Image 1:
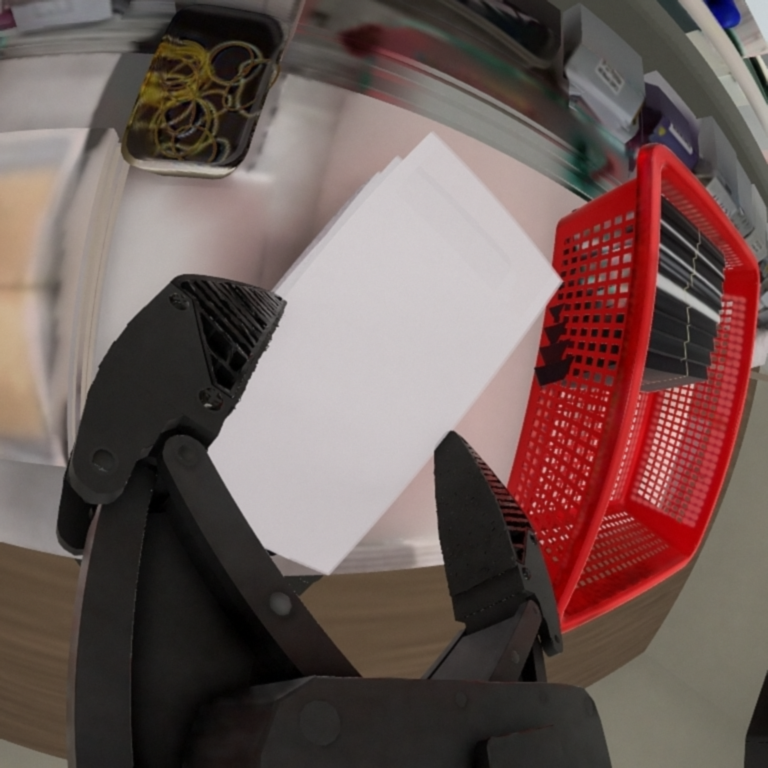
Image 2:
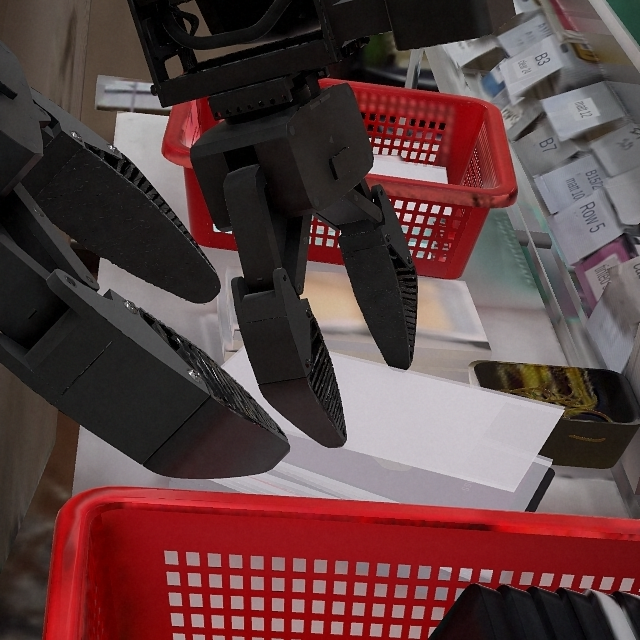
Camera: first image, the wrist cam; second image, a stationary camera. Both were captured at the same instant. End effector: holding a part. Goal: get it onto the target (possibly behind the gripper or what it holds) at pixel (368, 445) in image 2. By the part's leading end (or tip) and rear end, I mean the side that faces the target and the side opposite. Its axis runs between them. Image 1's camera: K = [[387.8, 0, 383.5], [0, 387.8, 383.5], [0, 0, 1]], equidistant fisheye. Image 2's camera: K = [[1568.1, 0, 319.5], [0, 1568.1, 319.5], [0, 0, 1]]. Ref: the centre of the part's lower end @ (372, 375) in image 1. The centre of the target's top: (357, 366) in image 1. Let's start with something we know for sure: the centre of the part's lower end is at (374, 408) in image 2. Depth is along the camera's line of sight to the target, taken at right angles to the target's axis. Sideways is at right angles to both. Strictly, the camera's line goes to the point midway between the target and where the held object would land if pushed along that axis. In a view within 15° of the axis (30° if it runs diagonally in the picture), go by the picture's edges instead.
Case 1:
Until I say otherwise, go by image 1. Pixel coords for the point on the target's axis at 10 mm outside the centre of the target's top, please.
(365, 370)
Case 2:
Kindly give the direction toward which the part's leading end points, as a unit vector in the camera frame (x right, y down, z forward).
[-0.31, -0.28, 0.91]
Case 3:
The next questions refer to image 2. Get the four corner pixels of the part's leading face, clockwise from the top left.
(180, 406), (256, 337), (564, 410), (513, 492)
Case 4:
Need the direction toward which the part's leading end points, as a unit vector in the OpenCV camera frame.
[-0.04, 0.90, 0.44]
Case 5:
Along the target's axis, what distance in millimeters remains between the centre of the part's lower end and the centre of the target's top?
21.5 mm
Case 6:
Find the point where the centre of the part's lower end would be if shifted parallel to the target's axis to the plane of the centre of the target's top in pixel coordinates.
(367, 443)
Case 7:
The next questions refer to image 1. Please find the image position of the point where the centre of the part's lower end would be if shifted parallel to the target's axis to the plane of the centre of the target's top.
(355, 366)
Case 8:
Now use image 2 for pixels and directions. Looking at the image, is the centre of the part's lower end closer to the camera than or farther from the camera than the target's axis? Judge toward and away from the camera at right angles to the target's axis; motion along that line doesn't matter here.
farther
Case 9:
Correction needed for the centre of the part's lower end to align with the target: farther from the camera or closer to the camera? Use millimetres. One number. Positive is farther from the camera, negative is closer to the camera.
-0.9
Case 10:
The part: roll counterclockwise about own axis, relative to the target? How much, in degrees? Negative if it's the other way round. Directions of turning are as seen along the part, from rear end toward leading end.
-1
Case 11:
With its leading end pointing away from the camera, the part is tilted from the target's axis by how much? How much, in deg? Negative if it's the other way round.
-1
